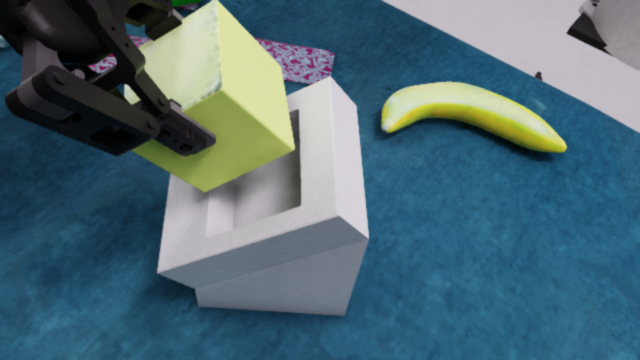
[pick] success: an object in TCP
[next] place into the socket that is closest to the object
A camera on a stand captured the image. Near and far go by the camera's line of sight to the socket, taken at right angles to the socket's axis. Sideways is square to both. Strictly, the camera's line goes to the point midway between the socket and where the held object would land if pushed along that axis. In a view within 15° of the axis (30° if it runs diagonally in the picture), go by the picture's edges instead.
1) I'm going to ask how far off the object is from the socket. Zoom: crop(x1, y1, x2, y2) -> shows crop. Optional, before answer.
crop(60, 0, 410, 350)
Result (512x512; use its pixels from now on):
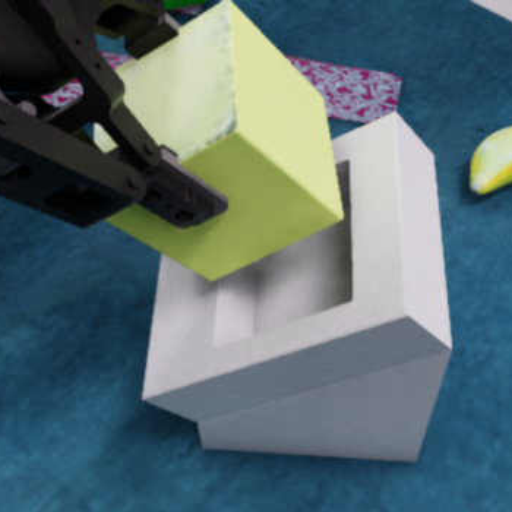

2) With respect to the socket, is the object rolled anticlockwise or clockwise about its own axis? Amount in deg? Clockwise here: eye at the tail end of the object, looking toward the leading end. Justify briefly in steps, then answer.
Across its leading end, its midline runs from (208, 219) to (334, 155)
Matched to the socket, that would run from (208, 213) to (335, 161)
So it's rolled about 6° anticlockwise
So: Anticlockwise, 6°

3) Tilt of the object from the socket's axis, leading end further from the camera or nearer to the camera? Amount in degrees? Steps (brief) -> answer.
If it were straight, the object would be seen about 53° from end-on
It's seen about 49° from end-on
Its tail end leans 53 - 49 = 4° nearer to the camera, so its leading end points further from the camera
So: Further, 4°

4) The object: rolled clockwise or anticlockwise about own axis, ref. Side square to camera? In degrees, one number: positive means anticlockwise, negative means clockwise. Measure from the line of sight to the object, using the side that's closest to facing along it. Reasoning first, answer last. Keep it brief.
Across its leading end, its midline runs from (208, 219) to (334, 155)
Square to the camera, that would run from (221, 249) to (318, 127)
So it's rolled about 35° clockwise
So: -35

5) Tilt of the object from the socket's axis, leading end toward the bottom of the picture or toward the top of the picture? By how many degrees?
Up, 1°

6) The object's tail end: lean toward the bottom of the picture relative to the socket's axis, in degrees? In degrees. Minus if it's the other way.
1

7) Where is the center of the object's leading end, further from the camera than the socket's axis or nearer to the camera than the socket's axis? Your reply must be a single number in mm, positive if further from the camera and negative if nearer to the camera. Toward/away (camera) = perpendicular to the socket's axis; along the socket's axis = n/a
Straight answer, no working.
23.5

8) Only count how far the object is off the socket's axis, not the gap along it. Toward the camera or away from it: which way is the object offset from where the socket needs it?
Away
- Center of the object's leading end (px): (269, 188)
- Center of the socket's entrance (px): (282, 252)
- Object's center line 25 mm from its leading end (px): (234, 160)
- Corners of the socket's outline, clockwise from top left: (224, 212), (350, 158), (353, 301), (212, 348)
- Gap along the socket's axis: 8.7 mm
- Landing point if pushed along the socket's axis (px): (281, 198)
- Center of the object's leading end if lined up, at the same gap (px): (269, 243)
